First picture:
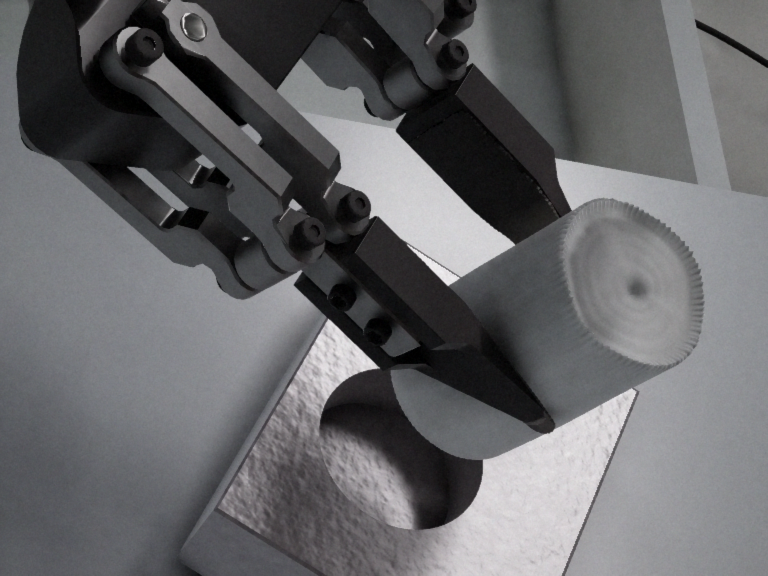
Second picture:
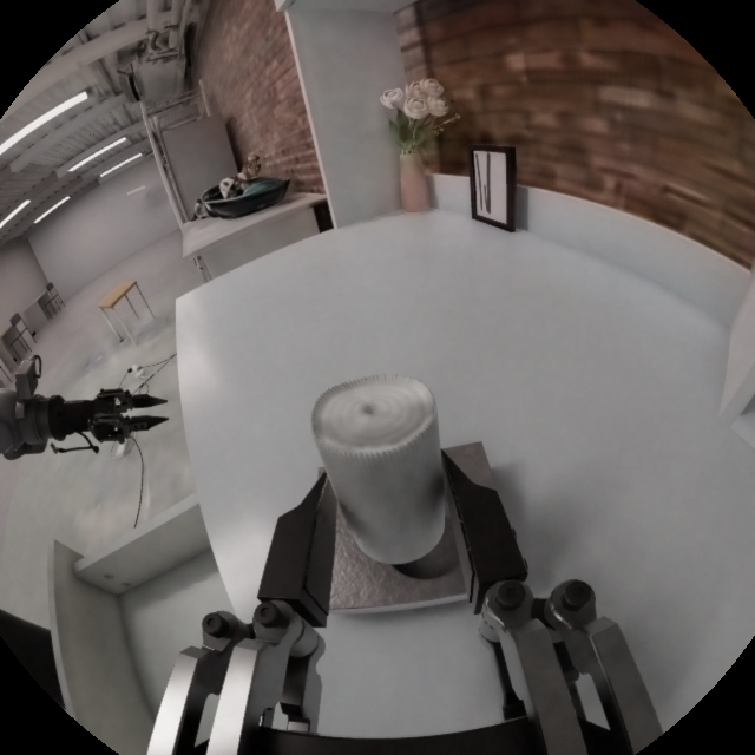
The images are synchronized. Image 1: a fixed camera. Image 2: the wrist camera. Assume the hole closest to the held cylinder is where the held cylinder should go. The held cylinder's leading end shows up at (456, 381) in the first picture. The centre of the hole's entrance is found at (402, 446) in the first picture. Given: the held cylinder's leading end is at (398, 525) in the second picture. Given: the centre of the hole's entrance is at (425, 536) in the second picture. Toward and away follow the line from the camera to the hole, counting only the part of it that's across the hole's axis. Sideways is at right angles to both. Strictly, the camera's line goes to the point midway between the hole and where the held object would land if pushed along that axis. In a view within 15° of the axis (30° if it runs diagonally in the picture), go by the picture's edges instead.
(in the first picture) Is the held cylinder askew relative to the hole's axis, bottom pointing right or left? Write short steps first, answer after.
Bottom at (456, 381)
50 mm back along its center line: (595, 303)
If it were straight, that would be at (556, 274)
The difference has a component of 48.2 px right
At about 4.93 px/mm, that's 48.2 / 4.93 = 9.8 mm
Its top leans asin(9.8 / 50) = 11° that way, so its bottom points left
Final answer: Left
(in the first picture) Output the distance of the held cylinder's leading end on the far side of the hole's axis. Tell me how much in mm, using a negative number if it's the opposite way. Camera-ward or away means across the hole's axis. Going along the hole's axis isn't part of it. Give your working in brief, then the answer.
The first picture: bottom at (456, 381), hole at (402, 446)
The second picture: bottom at (398, 525), hole at (425, 536)
Let g be the gap along the axis, d the offset away from the first picture's camera, and s the offset to the right in the first picture
s ≈ -1.3 mm
In the first picture it looks 19.1 mm out along the axis: 0.56 g + 0.83 d = 19.1
In the second picture it looks -10.5 mm across the axis (right is positive): -0.99 d + 0.17 s = -10.5
Solving: g = 18.7 mm, d = 10.4 mm
Final answer: 10.4
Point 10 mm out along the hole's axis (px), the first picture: (419, 429)
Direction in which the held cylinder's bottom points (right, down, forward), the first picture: [-0.54, 0.36, 0.76]
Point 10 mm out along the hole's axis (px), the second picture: (424, 530)
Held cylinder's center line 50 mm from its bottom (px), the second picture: (378, 440)
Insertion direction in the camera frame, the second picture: [0.16, 0.72, 0.68]
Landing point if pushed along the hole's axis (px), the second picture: (402, 538)
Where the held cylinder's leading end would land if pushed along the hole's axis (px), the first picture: (423, 416)
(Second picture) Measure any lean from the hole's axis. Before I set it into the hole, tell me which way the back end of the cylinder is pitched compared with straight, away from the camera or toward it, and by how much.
Away from the camera by 12°
